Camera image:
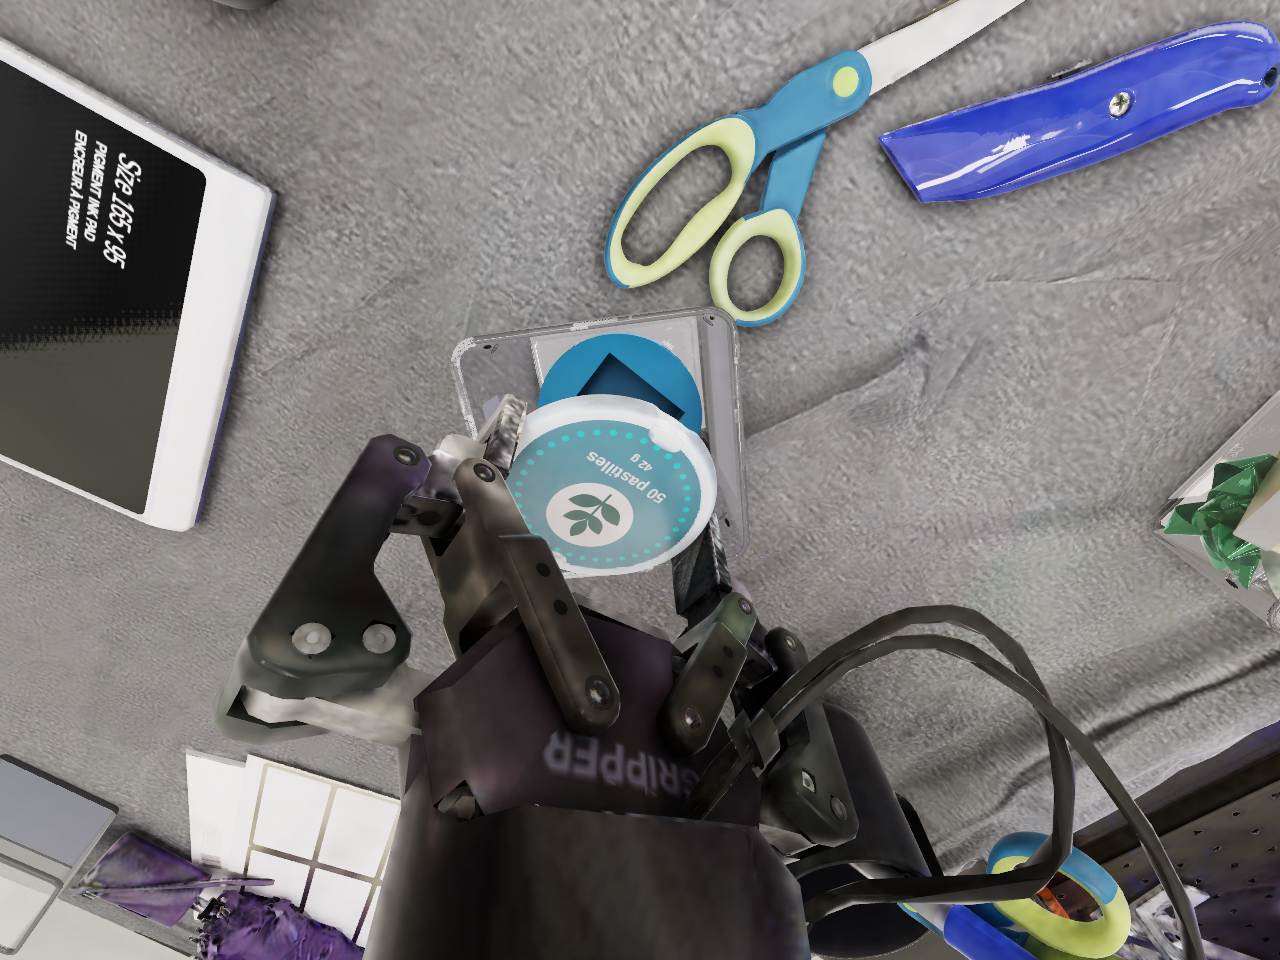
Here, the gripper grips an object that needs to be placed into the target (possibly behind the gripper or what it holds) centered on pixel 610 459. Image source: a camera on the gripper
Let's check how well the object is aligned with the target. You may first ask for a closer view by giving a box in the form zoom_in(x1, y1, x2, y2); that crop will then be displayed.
zoom_in(330, 170, 880, 720)
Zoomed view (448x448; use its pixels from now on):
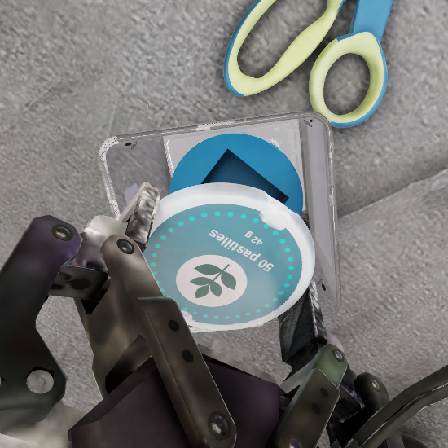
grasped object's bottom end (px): [223, 262]
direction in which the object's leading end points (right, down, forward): [-0.03, -0.63, 0.78]
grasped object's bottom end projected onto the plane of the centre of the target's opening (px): [226, 246]
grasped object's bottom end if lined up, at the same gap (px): [224, 251]
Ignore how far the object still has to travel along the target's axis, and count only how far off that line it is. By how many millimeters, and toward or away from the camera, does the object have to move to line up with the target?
5 mm toward the camera.
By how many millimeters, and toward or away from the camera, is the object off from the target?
5 mm away from the camera.
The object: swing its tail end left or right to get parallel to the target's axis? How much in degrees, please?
left, 7°
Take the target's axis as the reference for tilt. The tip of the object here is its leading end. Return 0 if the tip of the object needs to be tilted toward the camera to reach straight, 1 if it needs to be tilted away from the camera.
1
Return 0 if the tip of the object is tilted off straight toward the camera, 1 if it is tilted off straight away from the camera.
0
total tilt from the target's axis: 16°
